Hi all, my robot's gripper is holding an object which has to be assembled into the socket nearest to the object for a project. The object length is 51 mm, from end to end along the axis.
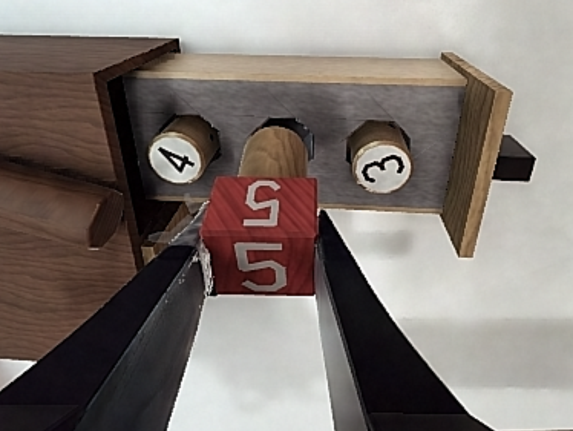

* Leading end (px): (276, 147)
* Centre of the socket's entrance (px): (282, 146)
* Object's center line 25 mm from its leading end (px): (270, 196)
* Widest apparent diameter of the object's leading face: 57 px
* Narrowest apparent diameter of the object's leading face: 44 px
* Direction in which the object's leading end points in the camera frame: [0.02, -0.60, 0.80]
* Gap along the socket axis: 26 mm
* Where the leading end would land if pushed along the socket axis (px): (284, 122)

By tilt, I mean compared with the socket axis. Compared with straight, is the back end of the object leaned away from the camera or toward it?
Away from the camera

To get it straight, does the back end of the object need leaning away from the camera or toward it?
Toward the camera

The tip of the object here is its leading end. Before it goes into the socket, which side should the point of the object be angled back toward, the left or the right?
It should be angled back toward the right.

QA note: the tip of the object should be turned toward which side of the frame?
Right

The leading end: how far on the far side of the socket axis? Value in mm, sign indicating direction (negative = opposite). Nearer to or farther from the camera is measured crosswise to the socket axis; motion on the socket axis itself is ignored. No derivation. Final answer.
-12

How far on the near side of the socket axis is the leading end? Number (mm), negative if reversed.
12
